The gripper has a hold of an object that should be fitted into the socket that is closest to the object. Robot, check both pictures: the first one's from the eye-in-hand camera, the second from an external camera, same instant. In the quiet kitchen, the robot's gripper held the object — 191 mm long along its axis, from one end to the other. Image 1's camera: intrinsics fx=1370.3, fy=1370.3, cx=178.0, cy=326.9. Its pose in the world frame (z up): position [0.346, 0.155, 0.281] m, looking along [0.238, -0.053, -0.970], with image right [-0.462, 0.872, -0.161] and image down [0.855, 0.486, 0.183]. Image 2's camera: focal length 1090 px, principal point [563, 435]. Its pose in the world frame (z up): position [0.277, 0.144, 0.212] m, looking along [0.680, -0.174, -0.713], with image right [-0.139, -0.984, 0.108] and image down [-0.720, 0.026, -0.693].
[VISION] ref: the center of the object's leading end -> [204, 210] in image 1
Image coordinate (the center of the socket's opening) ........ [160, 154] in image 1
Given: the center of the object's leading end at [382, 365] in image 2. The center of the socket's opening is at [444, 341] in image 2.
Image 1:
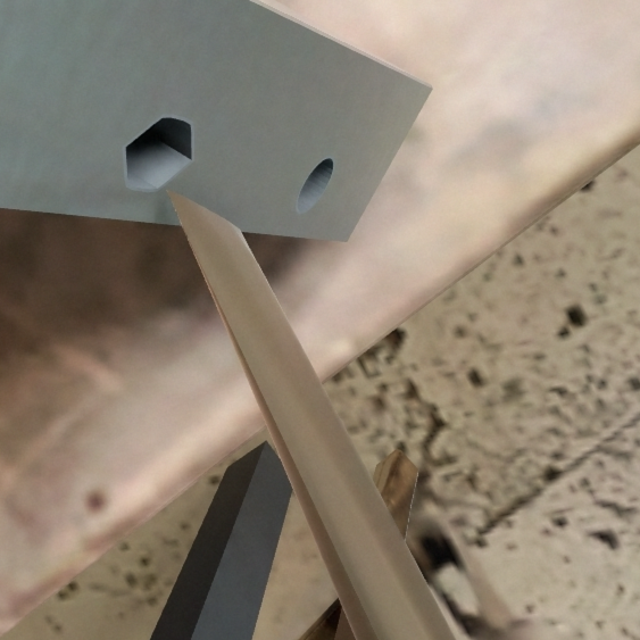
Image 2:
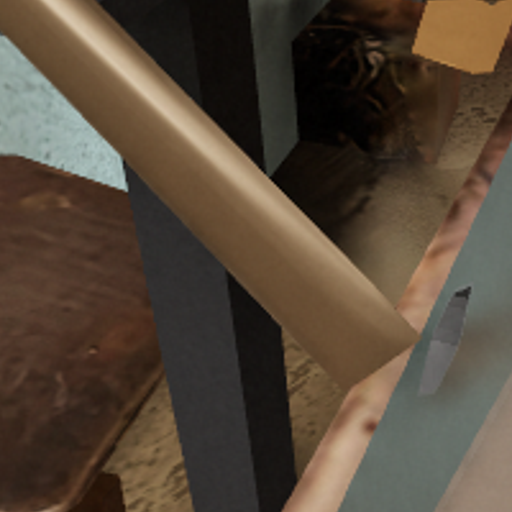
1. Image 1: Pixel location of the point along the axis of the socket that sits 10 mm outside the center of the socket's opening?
[232, 198]
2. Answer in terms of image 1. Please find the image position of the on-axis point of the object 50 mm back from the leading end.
[377, 580]
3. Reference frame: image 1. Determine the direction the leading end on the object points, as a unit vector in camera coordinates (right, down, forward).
[-0.31, -0.74, 0.60]
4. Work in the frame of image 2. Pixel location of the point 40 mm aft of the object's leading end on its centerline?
[112, 84]
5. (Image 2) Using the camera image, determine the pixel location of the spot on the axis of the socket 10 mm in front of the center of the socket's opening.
[354, 318]
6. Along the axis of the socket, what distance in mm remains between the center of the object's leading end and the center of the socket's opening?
3.8 mm
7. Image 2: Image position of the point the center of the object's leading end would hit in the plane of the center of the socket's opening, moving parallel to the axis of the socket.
[414, 373]
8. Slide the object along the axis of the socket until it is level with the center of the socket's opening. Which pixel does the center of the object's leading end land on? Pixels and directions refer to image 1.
[178, 194]
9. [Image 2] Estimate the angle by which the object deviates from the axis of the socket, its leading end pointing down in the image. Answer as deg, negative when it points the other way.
32.5
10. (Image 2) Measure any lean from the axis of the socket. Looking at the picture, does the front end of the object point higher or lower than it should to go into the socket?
lower
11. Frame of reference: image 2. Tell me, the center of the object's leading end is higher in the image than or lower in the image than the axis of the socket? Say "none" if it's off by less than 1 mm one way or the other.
lower
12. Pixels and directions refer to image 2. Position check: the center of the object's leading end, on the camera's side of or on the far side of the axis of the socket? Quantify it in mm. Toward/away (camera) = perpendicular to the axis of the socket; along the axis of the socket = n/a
far side, 9.0 mm
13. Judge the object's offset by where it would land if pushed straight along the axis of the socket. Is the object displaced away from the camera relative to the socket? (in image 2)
Yes
